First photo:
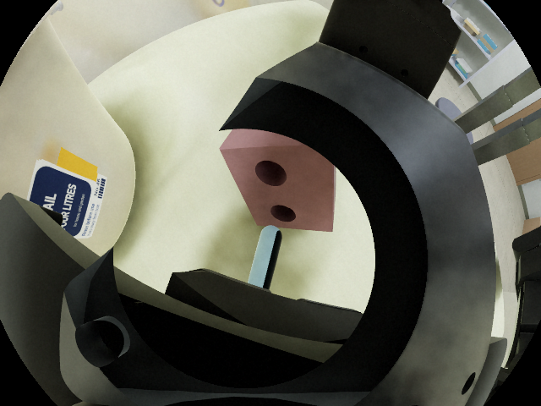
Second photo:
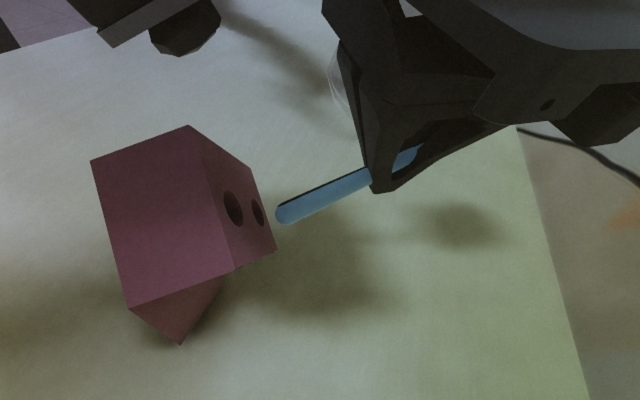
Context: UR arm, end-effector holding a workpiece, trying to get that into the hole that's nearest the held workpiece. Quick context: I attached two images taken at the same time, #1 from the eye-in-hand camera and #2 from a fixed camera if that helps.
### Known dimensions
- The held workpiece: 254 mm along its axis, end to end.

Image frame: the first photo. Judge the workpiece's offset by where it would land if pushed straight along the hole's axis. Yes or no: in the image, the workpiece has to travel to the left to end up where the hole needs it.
No
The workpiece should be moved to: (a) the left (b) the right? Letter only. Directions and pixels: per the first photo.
b
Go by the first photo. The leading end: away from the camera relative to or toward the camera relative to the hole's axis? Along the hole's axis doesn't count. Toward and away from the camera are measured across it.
away
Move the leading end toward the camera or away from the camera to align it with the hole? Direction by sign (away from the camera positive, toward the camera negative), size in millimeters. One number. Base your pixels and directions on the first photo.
-7.5
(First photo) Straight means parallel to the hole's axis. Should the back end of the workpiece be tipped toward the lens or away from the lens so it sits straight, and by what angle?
Away from the lens, 8.7°
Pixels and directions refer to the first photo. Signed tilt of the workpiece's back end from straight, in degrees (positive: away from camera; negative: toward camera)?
-8.7°
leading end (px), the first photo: (273, 228)
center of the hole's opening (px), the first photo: (283, 213)
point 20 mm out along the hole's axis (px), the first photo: (275, 242)
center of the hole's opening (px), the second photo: (257, 212)
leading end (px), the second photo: (276, 218)
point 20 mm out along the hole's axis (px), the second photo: (292, 200)
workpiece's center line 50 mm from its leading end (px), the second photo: (358, 181)
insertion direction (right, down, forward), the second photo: [-0.94, 0.34, 0.01]
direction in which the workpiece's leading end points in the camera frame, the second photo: [-0.90, 0.41, 0.14]
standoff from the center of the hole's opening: 7.6 mm
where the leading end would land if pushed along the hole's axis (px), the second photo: (264, 222)
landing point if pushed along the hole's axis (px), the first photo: (276, 218)
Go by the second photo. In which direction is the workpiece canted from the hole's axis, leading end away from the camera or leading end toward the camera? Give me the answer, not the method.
away
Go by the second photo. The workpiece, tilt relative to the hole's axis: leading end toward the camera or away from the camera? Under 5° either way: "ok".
away
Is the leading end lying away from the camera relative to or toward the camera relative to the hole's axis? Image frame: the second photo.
away
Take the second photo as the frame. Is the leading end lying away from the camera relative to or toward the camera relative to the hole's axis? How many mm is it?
away, 5.1 mm
